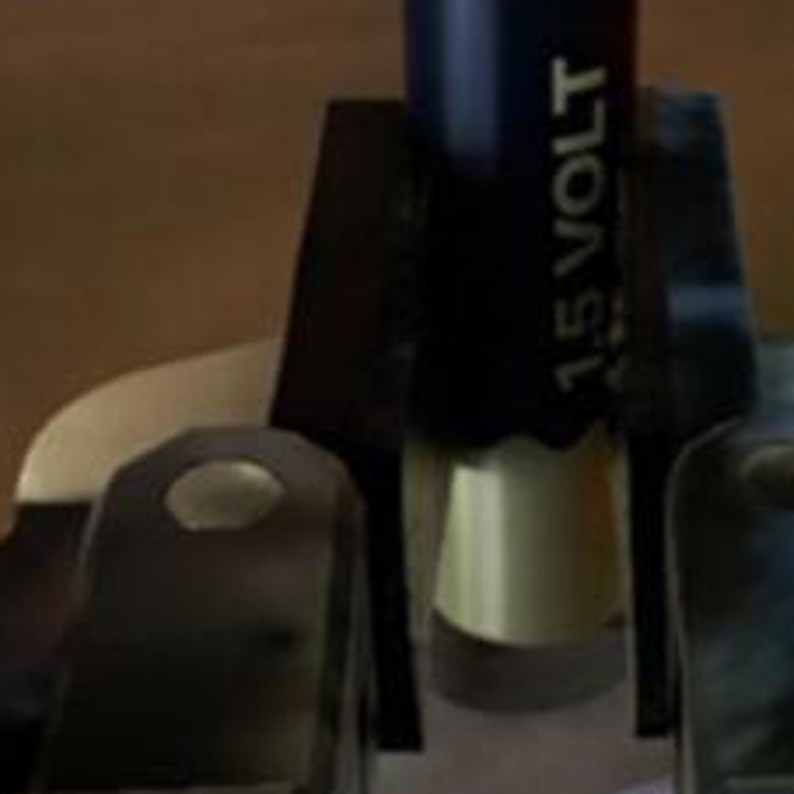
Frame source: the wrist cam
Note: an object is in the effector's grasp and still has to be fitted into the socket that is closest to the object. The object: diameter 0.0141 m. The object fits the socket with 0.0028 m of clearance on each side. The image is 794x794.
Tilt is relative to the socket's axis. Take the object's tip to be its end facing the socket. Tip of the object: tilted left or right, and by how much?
Left by 10°
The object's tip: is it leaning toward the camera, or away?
toward
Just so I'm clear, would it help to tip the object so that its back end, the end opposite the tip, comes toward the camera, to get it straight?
Yes
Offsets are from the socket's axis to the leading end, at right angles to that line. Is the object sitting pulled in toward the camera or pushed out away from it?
Pulled in toward the camera, 0.6 mm.
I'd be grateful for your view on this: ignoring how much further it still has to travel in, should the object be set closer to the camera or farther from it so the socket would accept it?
farther
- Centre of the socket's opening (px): [537, 613]
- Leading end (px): [530, 597]
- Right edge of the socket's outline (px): [670, 579]
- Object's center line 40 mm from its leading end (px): [520, 76]
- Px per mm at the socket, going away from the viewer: 9.5
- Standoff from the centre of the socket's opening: 2.2 mm
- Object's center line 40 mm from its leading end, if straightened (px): [406, 109]
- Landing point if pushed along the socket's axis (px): [536, 620]
